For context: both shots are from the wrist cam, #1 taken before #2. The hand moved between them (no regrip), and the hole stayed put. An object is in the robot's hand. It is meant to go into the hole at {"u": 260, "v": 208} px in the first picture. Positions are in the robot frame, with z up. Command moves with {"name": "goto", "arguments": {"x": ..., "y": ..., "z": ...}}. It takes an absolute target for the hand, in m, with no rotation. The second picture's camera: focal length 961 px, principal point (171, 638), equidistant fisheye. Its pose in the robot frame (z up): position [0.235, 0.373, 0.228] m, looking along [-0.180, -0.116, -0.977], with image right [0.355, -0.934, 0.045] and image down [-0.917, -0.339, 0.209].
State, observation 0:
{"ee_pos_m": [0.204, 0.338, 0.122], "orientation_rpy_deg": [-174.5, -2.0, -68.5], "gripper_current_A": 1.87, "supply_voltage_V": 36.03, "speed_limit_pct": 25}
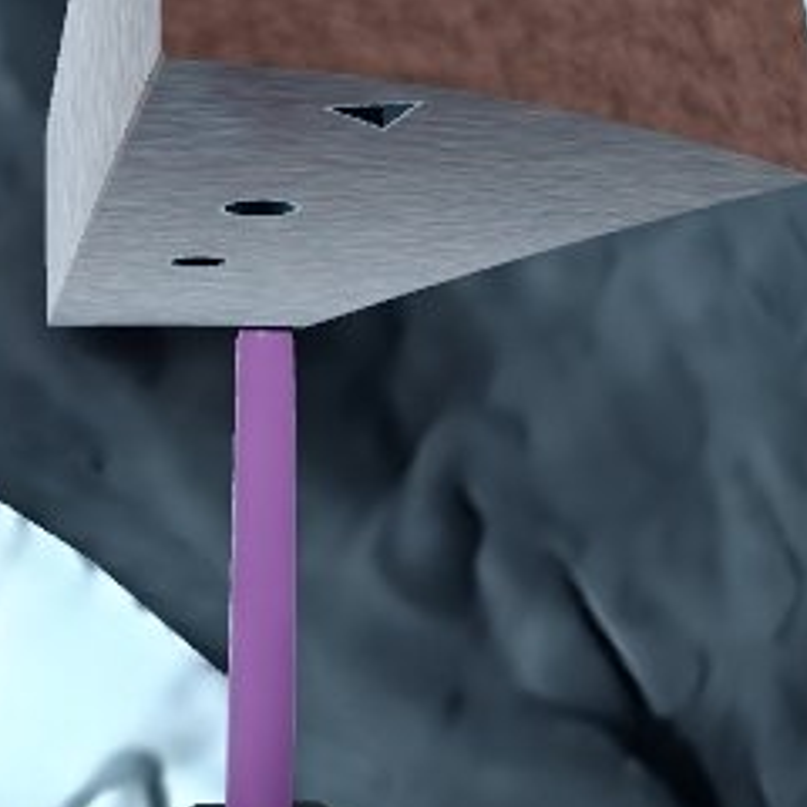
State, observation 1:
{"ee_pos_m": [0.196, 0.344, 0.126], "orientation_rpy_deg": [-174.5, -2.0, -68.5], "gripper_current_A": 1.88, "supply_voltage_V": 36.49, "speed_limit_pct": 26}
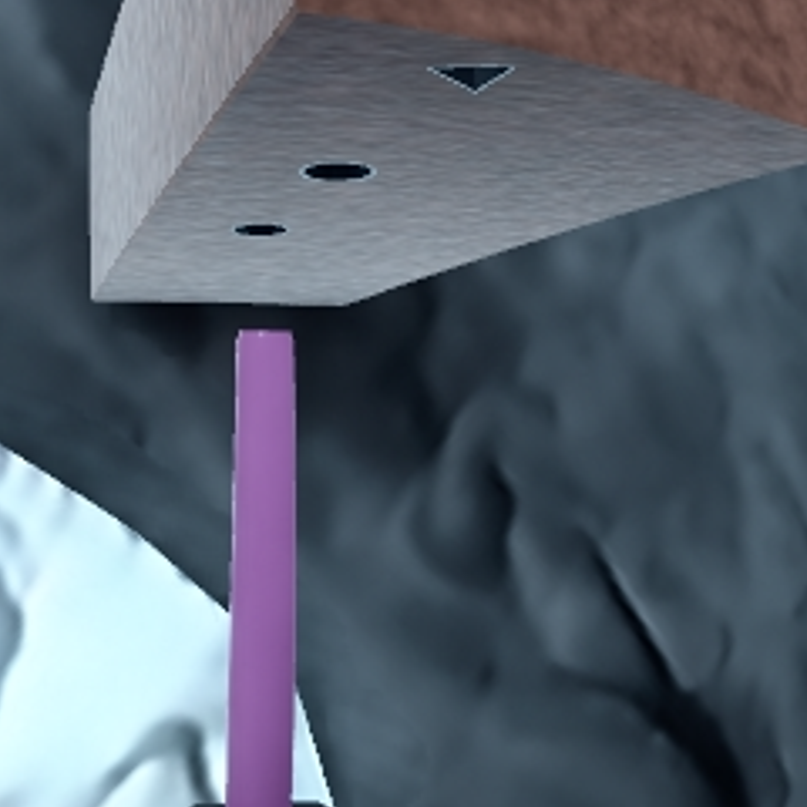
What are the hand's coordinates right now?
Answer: [0.196, 0.344, 0.126]
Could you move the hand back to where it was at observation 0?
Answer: {"name": "goto", "arguments": {"x": 0.204, "y": 0.338, "z": 0.122}}
